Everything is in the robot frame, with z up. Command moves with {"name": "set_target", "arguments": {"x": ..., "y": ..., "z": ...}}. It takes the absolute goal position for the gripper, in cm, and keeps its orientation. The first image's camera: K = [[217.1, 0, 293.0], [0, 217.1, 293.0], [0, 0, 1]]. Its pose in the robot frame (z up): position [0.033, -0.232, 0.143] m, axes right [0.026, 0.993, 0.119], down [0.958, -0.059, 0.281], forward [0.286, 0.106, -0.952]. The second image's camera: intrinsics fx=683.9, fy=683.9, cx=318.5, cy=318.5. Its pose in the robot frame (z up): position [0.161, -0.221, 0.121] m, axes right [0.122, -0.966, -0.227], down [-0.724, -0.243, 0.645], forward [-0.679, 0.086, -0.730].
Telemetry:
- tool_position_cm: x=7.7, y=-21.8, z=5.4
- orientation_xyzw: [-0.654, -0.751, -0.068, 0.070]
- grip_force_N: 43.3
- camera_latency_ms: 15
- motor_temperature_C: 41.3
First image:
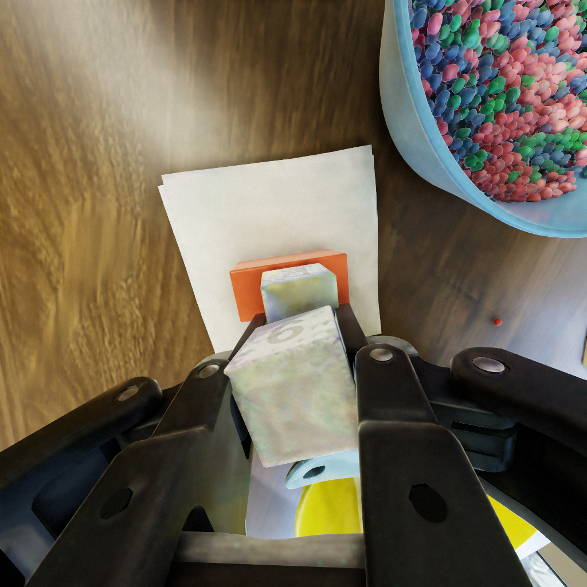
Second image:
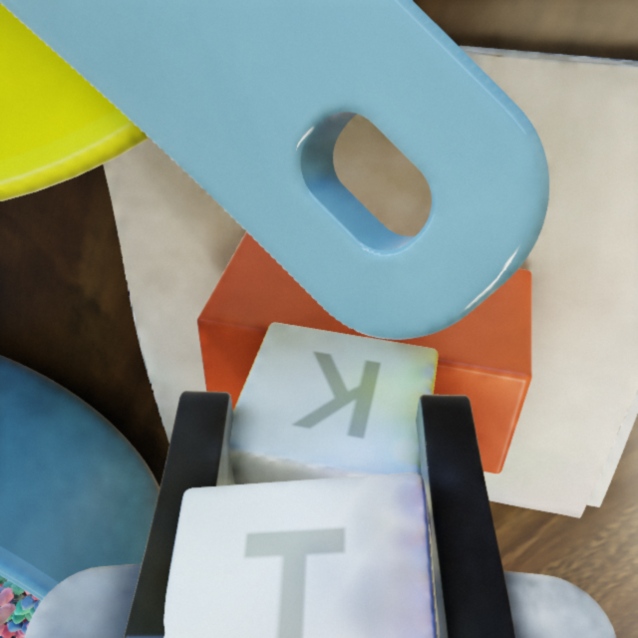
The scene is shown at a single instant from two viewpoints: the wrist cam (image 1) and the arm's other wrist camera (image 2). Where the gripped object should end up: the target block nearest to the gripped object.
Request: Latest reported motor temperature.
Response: 41.3 C
